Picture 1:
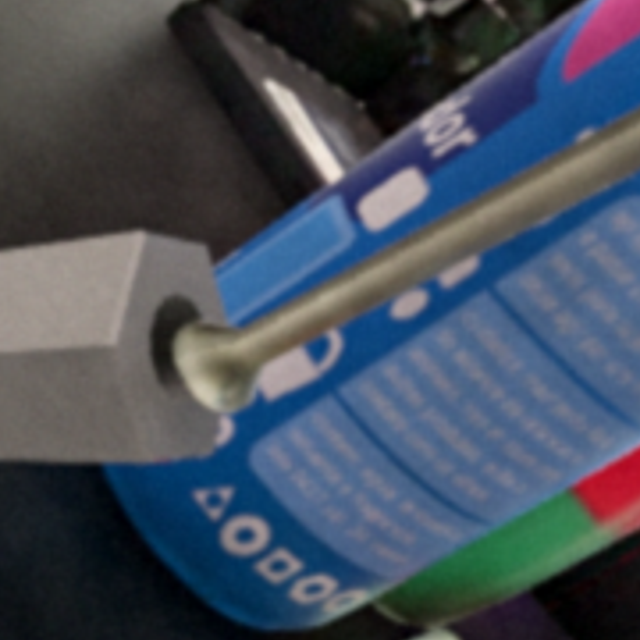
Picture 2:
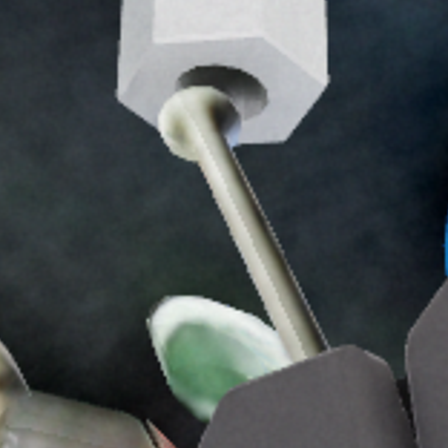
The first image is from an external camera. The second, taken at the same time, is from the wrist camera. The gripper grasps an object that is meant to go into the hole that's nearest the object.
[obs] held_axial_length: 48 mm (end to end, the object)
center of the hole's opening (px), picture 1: [180, 347]
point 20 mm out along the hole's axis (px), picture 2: [218, 296]
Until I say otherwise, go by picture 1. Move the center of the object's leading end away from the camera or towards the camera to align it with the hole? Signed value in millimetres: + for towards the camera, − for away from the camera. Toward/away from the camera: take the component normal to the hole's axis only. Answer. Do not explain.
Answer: -1.0
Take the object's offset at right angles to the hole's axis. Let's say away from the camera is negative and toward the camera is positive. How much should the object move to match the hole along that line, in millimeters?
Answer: -1.0 mm
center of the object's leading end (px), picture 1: [205, 371]
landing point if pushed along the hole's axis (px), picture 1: [175, 372]
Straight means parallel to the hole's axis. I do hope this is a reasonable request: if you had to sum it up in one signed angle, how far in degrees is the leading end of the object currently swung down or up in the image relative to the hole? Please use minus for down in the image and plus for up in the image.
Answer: -24°
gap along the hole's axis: 2.4 mm
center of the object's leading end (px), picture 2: [197, 118]
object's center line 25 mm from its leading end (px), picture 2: [282, 316]
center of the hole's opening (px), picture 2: [221, 94]
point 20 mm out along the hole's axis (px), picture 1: [481, 330]
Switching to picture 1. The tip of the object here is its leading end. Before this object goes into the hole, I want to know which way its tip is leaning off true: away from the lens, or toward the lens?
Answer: Away from the lens
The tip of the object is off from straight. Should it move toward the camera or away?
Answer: toward
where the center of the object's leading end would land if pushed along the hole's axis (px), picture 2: [198, 96]
